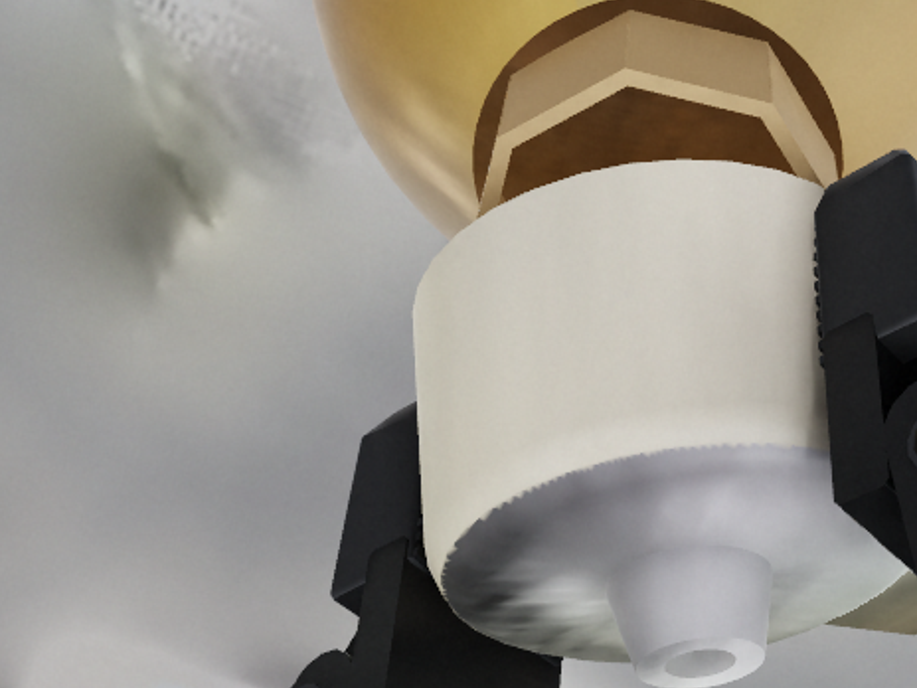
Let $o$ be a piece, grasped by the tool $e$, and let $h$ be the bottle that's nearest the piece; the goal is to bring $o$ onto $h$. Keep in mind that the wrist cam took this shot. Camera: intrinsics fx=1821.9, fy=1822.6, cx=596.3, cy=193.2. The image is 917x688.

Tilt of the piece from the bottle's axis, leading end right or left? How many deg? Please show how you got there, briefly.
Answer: Leading end at [647, 291]
30 mm back along its center line: [694, 652]
If it were straight, that would be at [636, 525]
The difference has a component of 65.7 px right
At about 15.05 px/mm, that's 65.7 / 15.05 = 4.4 mm
Its tail end leans asin(4.4 / 30) = 8° that way, so its leading end points left
Final answer: 8° left
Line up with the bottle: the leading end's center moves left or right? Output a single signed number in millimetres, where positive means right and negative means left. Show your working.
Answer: Leading end at [647, 291], bottle at [653, 242]
Gap along the axis ≈ 8.3 mm
Pushed straight on, it lands at [650, 241]
Its miss has a component of 3.8 px left
Scale that way ≈ 12.08 px/mm
Offset = 3.8 / 12.08 = 0.3 mm
Final answer: +0.3
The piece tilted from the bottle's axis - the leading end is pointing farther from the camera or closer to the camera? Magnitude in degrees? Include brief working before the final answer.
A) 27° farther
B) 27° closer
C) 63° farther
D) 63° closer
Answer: If it were straight, the piece would be seen about 30° from end-on
It's seen about 57° from end-on
Its tail end leans 57 - 30 = 27° farther from the camera, so its leading end points closer to the camera
Final answer: B
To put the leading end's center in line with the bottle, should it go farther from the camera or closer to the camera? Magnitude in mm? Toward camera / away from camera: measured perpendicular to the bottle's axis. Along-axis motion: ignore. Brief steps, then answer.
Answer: Leading end at [647, 291], bottle at [653, 242]
Gap along the axis ≈ 8.3 mm
Pushed straight on, it lands at [650, 241]
Its miss has a component of 1.1 px closer to the camera
Scale that way ≈ 10.62 px/mm
Offset = 1.1 / 10.62 = 0.1 mm
Final answer: 0.1 mm farther
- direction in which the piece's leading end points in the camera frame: [-0.09, -0.80, 0.60]
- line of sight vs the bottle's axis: 28°
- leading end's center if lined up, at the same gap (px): [651, 292]
